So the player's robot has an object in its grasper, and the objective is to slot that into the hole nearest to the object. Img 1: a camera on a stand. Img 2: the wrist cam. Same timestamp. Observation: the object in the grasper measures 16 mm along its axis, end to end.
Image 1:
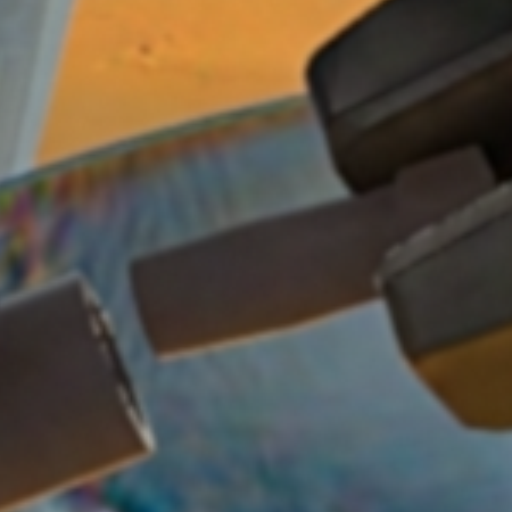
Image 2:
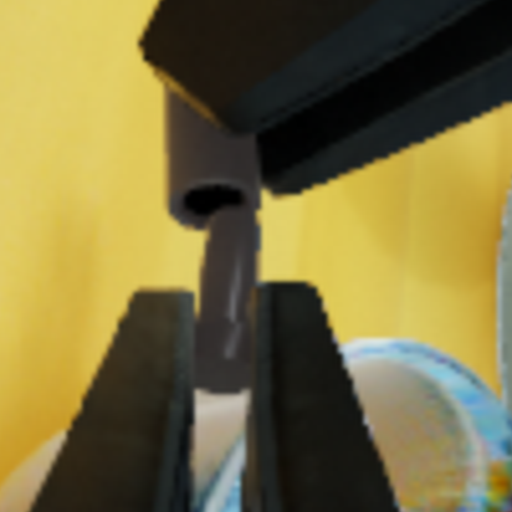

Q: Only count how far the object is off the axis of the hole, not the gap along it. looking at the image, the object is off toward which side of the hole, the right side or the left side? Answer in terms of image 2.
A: the right side
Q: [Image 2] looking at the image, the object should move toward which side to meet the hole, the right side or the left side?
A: the left side
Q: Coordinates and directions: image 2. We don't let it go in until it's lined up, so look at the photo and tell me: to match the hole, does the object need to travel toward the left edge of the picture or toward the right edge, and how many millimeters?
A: Toward the left edge, 1.8 mm
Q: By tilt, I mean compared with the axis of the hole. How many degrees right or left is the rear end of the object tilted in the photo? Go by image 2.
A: 5.9° left.
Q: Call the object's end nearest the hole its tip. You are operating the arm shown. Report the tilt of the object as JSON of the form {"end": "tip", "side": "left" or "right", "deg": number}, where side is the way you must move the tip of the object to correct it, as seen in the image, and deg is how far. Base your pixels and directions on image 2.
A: {"end": "tip", "side": "left", "deg": 5.9}
